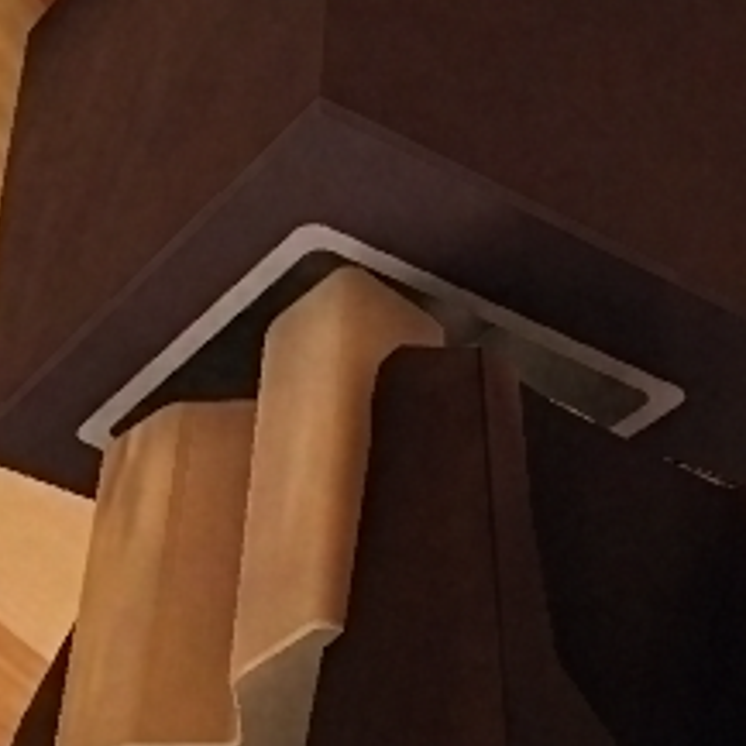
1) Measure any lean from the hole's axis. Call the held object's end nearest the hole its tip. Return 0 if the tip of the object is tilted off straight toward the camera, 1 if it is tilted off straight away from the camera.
1
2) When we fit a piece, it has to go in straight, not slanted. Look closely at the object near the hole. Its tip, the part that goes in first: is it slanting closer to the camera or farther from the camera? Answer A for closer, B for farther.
B
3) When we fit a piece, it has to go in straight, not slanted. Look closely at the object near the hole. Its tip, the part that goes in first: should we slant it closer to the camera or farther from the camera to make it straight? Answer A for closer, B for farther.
A
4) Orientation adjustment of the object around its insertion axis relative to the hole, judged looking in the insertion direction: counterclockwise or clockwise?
counterclockwise
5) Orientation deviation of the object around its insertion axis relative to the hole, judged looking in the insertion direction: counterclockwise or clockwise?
clockwise
